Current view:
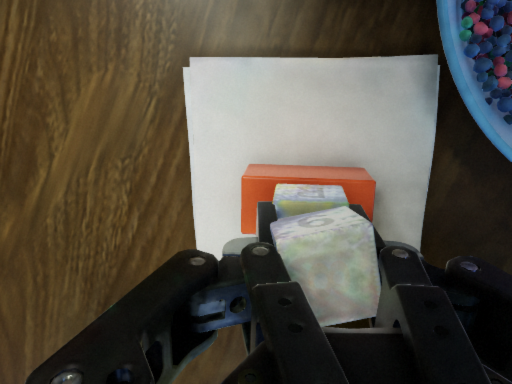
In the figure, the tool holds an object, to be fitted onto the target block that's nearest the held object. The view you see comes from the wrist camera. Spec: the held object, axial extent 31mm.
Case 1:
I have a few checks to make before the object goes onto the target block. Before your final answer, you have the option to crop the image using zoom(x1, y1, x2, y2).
zoom(230, 170, 380, 320)
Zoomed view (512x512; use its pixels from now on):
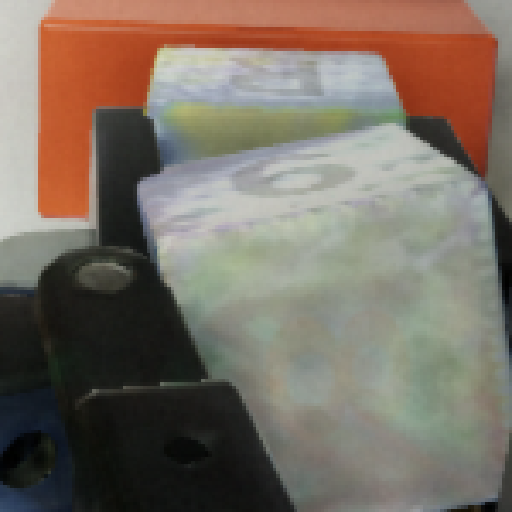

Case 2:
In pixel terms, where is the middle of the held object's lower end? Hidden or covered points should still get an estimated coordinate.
(284, 276)

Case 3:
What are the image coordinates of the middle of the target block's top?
(270, 232)

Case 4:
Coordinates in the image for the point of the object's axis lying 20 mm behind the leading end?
(322, 336)

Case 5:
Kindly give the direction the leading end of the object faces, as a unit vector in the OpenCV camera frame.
[-0.04, -0.14, 0.99]

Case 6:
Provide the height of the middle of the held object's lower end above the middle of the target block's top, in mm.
9.2

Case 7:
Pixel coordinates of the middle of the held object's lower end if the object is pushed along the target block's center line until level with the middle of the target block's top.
(281, 246)

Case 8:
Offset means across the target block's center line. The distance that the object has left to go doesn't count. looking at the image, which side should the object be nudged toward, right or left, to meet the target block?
left

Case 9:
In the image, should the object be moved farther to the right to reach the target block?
No

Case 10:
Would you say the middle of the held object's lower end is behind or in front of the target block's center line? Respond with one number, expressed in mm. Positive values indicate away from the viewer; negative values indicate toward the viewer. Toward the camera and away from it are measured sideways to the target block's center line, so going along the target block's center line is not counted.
1.8

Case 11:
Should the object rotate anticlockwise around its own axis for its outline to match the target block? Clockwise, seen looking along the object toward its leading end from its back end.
No

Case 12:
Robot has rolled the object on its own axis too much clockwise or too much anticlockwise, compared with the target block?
anticlockwise

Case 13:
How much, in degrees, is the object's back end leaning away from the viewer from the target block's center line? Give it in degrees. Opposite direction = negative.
-5

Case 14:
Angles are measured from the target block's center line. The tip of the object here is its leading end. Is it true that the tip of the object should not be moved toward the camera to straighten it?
No

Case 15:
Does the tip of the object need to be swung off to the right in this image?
Yes.

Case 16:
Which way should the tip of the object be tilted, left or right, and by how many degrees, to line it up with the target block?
Right, 8 degrees

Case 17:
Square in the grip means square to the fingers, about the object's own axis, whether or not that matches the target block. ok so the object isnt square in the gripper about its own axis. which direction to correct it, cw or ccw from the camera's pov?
cw

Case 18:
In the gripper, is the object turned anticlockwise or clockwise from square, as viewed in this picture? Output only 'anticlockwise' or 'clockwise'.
anticlockwise
